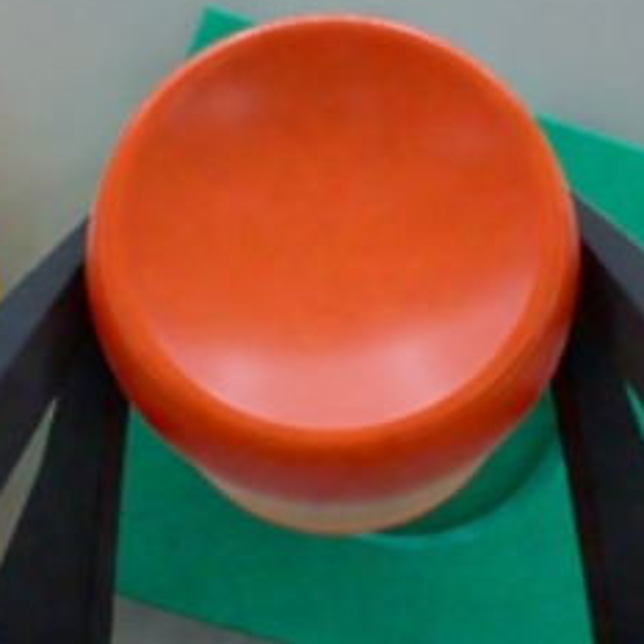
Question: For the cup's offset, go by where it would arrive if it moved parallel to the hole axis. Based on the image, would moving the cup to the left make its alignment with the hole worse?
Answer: Yes

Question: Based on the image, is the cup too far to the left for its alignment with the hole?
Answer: Yes

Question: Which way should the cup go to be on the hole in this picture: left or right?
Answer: right

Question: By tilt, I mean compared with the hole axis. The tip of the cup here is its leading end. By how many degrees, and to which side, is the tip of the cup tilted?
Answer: 7° to the right

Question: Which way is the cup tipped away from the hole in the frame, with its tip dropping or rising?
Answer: dropping

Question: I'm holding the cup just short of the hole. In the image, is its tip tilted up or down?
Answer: Down

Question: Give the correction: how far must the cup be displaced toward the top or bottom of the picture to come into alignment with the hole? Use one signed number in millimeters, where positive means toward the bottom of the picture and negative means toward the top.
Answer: +7.8 mm

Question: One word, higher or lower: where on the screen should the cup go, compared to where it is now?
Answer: lower
